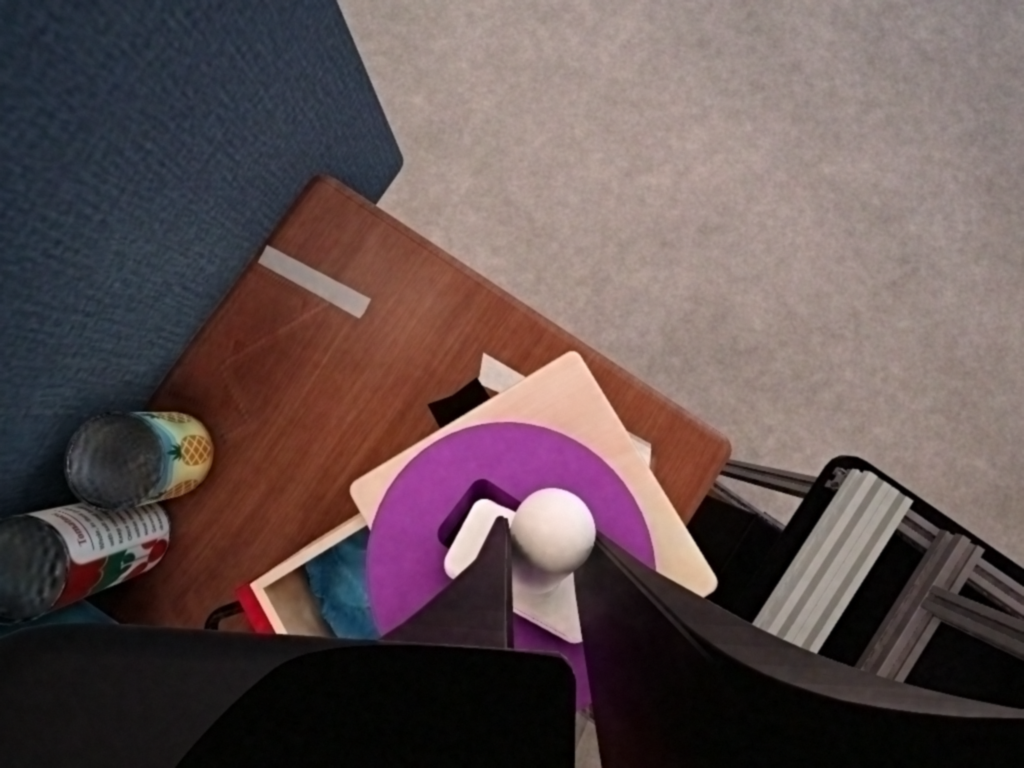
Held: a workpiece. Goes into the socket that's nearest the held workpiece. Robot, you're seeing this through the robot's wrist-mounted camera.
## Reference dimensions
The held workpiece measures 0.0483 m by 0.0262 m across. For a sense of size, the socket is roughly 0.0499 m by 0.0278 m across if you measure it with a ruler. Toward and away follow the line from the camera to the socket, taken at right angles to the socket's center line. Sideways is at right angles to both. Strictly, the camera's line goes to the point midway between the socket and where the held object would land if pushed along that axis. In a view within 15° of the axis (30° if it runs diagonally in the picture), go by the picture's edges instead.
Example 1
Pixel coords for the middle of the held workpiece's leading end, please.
x=525, y=569
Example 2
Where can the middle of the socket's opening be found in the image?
x=516, y=545
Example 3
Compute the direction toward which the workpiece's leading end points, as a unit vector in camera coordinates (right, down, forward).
[-0.12, 0.54, 0.83]
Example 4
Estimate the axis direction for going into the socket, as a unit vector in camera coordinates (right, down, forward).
[-0.13, 0.58, 0.80]
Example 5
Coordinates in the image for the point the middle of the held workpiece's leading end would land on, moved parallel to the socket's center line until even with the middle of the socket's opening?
x=523, y=572
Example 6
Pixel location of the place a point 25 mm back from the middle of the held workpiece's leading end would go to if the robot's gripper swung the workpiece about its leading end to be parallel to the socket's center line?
x=539, y=546
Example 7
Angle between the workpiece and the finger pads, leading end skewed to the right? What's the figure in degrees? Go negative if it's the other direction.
-2
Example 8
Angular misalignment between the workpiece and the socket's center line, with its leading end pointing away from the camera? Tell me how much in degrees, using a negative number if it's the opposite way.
3
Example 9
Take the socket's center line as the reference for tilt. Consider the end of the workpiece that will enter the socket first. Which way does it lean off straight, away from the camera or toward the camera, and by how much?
Away from the camera, 3°
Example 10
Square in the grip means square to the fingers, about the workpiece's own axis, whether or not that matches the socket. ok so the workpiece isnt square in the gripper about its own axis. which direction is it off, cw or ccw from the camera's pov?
cw
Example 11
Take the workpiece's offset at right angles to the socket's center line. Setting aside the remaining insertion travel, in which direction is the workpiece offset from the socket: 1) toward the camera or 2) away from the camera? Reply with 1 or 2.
1
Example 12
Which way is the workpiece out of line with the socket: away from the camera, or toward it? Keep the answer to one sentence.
It is out of line toward the camera.
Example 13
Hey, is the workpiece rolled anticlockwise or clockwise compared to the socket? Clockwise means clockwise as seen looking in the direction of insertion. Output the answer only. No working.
Anticlockwise
